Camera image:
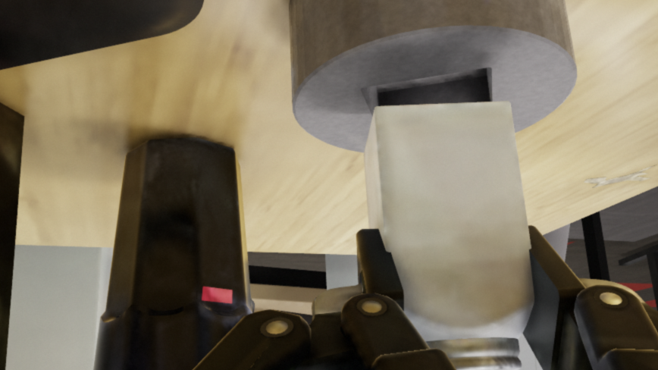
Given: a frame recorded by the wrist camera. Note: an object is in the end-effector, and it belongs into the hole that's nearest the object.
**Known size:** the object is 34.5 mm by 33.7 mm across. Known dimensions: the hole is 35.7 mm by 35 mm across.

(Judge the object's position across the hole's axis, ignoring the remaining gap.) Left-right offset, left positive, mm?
0.6 mm
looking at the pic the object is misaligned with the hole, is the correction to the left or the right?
to the right
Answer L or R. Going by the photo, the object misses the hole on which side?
L
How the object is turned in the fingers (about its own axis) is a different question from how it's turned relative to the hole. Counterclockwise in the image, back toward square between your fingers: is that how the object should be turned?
Yes
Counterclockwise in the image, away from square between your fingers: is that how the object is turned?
No
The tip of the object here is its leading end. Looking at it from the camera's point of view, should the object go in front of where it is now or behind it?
behind
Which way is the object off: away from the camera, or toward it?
toward
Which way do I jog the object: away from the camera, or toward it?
away
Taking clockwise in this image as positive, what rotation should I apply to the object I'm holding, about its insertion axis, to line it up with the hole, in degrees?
-15.9°
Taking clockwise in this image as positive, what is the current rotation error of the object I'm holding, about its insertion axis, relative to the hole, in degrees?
+15.9°
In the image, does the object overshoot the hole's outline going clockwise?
Yes.
